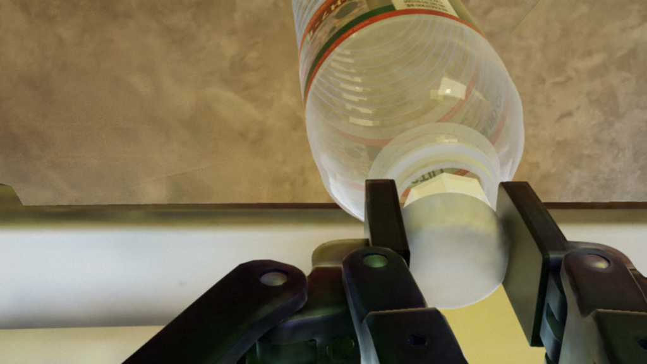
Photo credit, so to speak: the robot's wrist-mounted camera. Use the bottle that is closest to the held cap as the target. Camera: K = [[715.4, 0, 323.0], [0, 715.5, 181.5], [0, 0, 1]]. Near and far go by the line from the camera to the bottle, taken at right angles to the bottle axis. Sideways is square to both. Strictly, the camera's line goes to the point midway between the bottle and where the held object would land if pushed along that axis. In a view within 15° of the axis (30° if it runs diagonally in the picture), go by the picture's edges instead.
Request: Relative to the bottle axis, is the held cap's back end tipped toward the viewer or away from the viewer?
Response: toward
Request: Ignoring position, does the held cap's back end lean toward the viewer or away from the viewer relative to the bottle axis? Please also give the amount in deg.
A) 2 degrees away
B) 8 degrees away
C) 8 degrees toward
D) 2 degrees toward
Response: D
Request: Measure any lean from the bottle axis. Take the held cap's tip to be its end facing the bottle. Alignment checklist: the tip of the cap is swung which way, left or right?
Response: right
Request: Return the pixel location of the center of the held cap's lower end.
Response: [443, 239]
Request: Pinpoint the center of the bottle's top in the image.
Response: [451, 227]
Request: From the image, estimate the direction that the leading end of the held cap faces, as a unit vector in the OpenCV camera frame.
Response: [0.01, -0.56, 0.83]
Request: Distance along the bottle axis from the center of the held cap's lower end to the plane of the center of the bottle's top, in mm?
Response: 4 mm
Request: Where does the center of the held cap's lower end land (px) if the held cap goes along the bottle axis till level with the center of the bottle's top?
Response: [440, 230]
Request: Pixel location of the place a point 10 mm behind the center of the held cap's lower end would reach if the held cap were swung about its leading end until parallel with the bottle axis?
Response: [453, 266]
